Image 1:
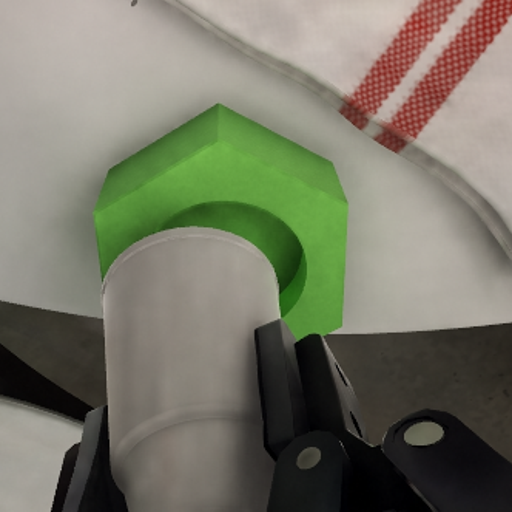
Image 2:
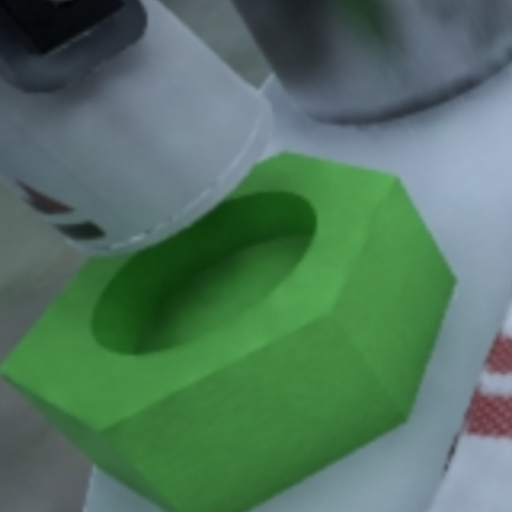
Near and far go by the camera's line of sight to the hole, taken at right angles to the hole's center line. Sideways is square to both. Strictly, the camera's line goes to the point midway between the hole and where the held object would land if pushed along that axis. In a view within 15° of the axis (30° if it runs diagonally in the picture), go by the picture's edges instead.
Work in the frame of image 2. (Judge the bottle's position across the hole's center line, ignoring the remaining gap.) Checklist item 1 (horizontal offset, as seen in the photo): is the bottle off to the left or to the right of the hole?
Right

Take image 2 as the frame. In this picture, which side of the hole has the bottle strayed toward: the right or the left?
It has strayed toward the right.

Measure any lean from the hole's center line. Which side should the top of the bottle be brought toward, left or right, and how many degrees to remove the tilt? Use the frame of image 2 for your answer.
Right, 8°

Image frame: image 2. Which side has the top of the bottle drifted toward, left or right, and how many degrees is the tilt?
Left, 8°

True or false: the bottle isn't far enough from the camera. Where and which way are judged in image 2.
False

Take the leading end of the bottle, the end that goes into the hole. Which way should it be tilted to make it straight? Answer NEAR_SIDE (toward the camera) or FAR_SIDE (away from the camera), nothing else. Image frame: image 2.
NEAR_SIDE
